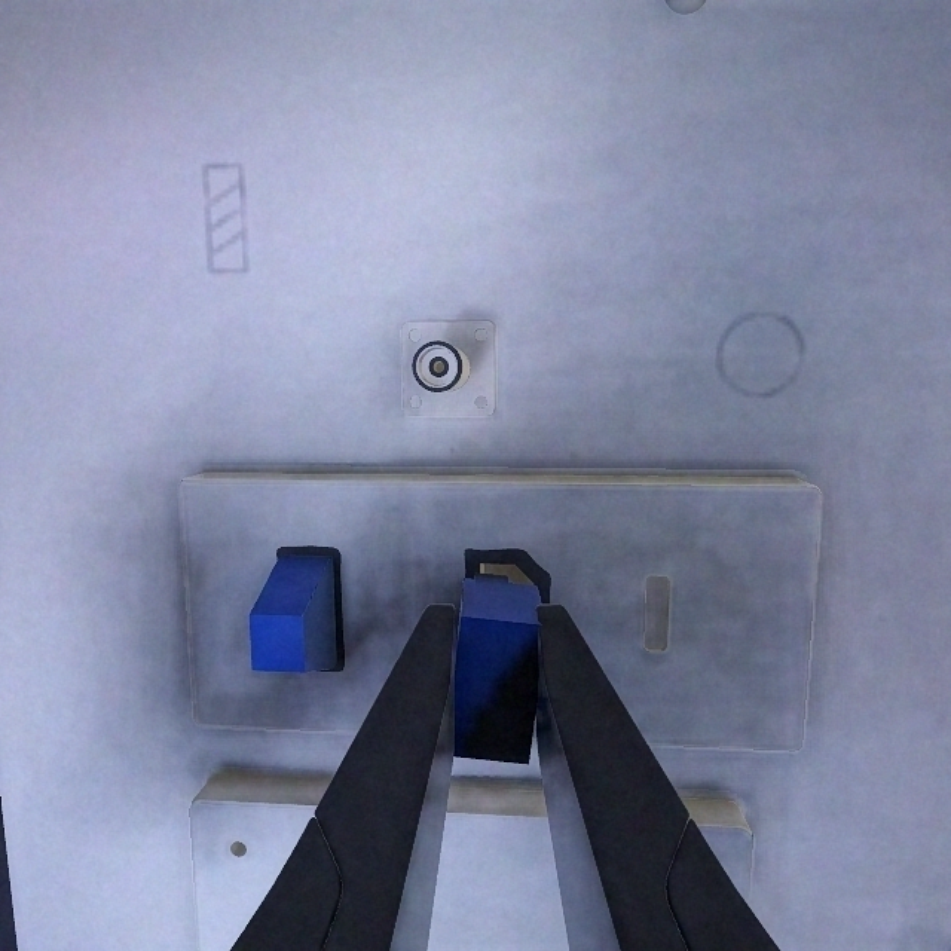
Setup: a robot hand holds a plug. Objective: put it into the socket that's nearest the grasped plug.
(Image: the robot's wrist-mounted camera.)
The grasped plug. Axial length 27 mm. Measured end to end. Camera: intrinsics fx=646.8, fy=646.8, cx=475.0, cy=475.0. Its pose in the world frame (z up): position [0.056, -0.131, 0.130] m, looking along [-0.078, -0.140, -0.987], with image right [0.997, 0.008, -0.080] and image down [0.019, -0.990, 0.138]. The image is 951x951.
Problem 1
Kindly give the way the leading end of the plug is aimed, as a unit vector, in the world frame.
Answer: [-0.07, 0.02, -1.00]
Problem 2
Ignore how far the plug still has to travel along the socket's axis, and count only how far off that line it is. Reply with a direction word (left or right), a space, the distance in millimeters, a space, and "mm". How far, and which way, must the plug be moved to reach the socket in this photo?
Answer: right 2.3 mm
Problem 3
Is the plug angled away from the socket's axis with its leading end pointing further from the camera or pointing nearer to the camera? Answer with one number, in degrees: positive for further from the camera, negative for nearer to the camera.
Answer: -1
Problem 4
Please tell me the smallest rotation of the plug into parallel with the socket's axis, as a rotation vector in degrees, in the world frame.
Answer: [-1, -4, 0]
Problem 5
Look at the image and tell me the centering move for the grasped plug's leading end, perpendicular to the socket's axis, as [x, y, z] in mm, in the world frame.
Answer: [2.3, 0.0, 0.0]
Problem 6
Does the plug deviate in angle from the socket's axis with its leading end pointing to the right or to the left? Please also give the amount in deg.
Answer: Left, 4 degrees
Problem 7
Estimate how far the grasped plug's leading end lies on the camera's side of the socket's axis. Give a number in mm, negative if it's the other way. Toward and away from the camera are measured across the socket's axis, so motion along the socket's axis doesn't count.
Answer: -0.3
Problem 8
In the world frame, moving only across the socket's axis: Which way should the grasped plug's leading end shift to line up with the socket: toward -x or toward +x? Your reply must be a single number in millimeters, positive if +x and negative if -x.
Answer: 2.3
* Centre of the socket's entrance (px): (505, 613)
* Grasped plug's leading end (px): (491, 619)
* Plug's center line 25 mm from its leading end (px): (495, 685)
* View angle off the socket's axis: 20 degrees
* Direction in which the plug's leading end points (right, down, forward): [0.01, -0.16, 0.99]
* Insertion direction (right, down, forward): [0.08, -0.14, 0.99]
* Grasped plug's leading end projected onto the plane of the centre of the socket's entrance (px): (492, 613)
